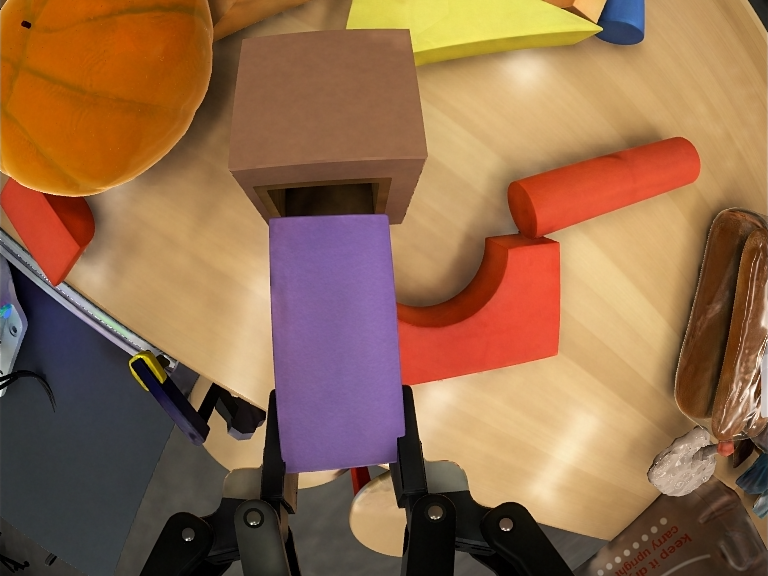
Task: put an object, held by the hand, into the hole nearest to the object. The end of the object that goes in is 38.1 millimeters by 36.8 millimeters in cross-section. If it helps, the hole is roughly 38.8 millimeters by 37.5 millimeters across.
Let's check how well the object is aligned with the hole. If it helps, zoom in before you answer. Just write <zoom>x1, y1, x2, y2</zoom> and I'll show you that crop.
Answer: <zoom>60, 120, 470, 530</zoom>
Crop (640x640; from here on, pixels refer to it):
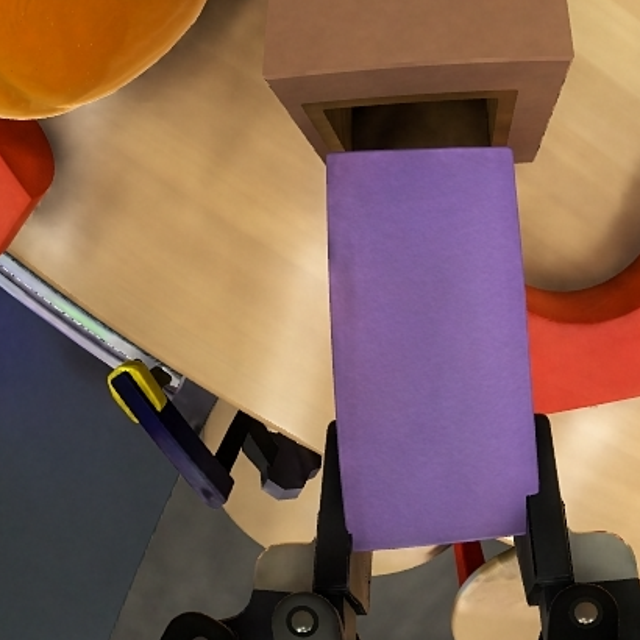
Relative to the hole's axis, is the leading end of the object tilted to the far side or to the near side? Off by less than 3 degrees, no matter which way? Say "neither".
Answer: neither
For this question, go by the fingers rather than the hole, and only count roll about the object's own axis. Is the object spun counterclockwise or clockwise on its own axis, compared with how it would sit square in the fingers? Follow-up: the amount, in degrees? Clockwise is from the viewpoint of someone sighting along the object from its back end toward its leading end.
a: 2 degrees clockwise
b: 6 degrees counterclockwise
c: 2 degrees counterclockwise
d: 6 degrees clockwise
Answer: d
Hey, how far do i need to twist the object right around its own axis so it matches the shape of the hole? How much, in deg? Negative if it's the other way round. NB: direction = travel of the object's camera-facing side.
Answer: -7
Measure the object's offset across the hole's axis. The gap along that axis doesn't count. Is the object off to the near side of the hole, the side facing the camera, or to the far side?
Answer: near
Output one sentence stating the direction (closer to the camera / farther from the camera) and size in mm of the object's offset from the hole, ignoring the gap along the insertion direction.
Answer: The object is 7.1 mm closer to the camera.
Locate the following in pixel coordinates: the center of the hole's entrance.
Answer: (416, 134)
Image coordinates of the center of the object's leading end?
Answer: (416, 176)
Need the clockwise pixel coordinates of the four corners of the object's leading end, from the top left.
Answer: (325, 150), (513, 145), (484, 195), (340, 201)
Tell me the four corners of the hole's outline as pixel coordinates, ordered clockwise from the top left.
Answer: (321, 109), (499, 97), (490, 154), (352, 163)
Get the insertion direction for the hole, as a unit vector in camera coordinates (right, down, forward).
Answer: [-0.07, -0.99, 0.14]
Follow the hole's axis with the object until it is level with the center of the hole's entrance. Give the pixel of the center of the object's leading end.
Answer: (414, 123)
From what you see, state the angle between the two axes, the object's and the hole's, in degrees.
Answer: 1
